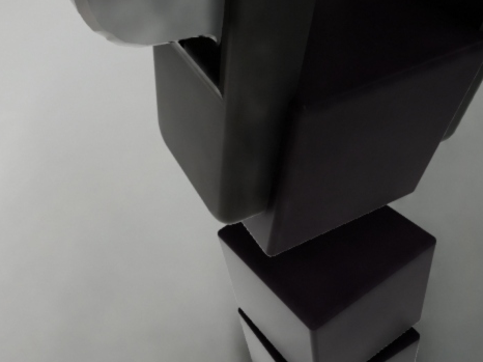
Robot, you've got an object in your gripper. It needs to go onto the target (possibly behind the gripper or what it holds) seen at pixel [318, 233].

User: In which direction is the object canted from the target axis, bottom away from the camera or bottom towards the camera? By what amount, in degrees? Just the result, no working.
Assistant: 2° away
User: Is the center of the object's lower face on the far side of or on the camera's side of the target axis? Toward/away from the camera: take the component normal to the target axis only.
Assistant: Far side
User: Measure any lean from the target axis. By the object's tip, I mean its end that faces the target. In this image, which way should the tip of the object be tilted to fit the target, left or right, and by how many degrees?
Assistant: Right, 13 degrees
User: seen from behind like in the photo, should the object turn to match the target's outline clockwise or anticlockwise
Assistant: anticlockwise
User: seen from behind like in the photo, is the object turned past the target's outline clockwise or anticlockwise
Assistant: clockwise
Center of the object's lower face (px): [291, 167]
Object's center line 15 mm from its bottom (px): [310, 88]
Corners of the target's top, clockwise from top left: [213, 230], [323, 159], [441, 237], [312, 331]
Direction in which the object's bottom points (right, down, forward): [0.04, 0.64, 0.77]
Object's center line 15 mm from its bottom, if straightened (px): [283, 86]
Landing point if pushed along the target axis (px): [297, 224]
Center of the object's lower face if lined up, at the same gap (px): [315, 176]
